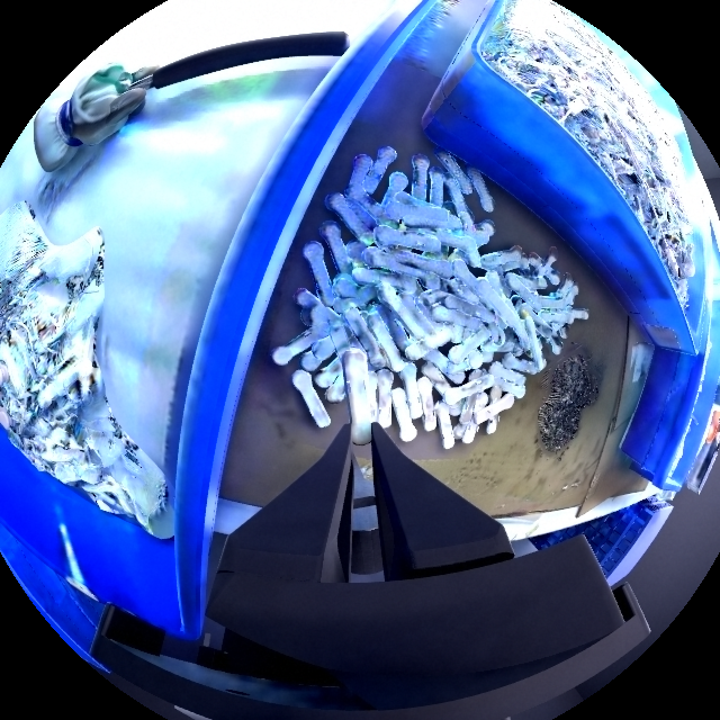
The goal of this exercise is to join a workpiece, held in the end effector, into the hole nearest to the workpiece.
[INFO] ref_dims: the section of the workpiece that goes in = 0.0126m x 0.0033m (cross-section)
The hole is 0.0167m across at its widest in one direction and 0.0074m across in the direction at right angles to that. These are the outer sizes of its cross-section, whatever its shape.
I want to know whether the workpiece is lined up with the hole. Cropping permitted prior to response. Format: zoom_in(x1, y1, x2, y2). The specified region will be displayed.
zoom_in(290, 370, 530, 610)
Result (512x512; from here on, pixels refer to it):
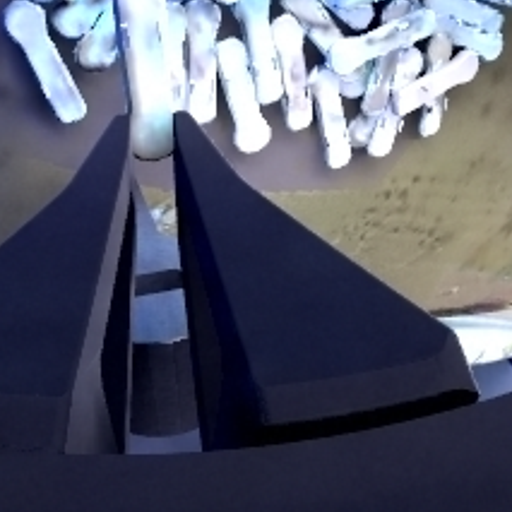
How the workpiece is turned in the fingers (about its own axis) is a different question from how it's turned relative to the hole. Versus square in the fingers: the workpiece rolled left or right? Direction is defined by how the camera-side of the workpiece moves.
Right
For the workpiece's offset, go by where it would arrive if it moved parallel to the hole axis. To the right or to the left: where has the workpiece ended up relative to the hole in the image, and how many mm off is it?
To the right, 4 mm
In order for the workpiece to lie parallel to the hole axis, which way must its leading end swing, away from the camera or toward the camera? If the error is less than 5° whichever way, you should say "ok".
ok
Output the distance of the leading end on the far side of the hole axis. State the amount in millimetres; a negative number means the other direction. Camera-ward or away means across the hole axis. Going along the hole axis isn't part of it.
0
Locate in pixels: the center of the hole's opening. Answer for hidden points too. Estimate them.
[149, 283]
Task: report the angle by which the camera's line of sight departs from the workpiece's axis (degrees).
61°
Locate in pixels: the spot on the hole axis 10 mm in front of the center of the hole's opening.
[144, 249]
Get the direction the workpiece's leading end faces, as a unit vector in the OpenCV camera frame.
[0.10, 0.98, 0.20]
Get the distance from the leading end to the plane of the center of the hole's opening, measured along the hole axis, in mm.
32 mm
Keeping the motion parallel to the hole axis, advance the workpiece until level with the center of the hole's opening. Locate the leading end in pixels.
[167, 280]
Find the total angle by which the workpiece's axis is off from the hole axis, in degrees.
1°
